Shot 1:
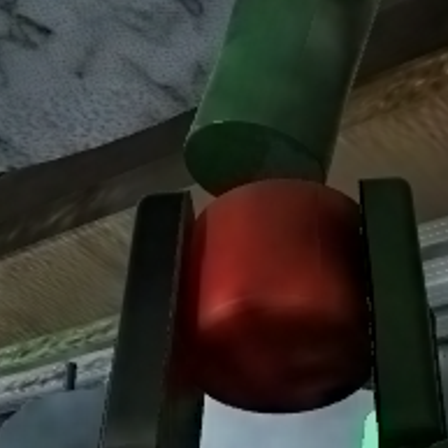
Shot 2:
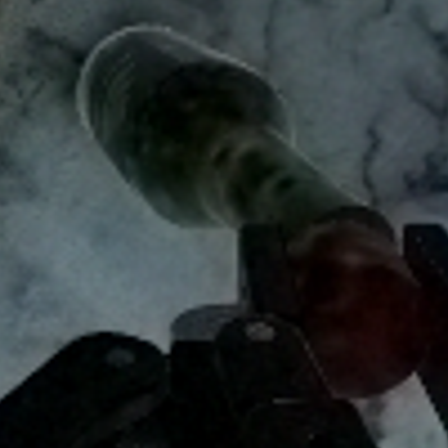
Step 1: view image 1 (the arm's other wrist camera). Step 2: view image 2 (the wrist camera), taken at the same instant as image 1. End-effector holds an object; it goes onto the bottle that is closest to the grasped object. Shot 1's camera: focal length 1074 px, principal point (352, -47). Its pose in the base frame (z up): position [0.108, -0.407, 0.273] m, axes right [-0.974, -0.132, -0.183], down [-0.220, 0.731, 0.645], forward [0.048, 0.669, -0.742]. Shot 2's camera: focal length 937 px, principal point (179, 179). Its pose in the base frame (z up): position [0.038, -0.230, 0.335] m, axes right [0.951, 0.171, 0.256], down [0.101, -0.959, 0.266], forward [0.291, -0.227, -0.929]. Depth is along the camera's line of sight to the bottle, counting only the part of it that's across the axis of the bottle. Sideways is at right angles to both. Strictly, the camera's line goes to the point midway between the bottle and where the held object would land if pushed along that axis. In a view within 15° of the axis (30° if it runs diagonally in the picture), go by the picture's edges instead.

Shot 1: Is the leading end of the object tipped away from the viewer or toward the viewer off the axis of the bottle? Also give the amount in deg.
away, 8 degrees
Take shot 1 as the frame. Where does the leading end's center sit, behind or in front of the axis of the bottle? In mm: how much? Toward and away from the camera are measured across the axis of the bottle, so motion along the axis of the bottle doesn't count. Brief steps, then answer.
Shot 1: leading end at (283, 240), bottle at (253, 170)
Shot 2: leading end at (337, 285), bottle at (347, 258)
Let g be the gap along the axis, d the offset away from shot 1's camera, and s the offset to the right in shot 1
s ≈ 6.7 mm
In shot 1 it looks 7.7 mm out along the axis: 0.81 g + 0.58 d - 0.02 s = 7.7
In shot 2 it looks 4.9 mm across the axis (down is positive): -0.9 d + 0.43 s = 4.9
Solving: g = 11.3 mm, d = -2.2 mm
Final answer: in front, 2.2 mm
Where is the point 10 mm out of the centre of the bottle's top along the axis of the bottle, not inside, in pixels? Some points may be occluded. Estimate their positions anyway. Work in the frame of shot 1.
(235, 228)
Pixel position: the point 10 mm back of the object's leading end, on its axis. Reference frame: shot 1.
(283, 303)
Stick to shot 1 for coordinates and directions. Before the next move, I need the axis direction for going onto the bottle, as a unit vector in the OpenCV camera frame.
[0.18, -0.65, 0.74]
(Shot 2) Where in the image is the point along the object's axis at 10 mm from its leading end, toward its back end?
(347, 311)
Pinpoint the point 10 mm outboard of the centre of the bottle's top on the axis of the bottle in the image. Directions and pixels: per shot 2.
(370, 277)
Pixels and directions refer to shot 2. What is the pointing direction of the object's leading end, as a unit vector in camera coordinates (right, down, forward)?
[-0.02, -0.34, 0.94]
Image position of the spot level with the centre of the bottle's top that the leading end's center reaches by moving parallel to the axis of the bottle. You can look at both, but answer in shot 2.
(313, 263)
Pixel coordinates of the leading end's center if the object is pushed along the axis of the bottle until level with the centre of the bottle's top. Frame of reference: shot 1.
(301, 174)
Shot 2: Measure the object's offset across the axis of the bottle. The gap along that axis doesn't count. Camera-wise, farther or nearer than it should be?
Nearer
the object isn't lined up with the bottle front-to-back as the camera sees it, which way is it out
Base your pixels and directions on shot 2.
forward, toward the camera
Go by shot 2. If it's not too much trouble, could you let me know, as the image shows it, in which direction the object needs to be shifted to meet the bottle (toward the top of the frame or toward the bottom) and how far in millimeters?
Toward the top of the frame, 5.0 mm
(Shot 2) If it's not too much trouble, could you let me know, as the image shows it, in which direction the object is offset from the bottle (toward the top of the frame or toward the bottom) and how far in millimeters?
Toward the bottom of the frame, 5.0 mm
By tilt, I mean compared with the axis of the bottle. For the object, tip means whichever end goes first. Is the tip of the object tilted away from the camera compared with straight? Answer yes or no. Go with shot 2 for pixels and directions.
yes
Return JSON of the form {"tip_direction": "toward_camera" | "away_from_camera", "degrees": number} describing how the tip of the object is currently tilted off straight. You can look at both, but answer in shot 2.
{"tip_direction": "away_from_camera", "degrees": 8}
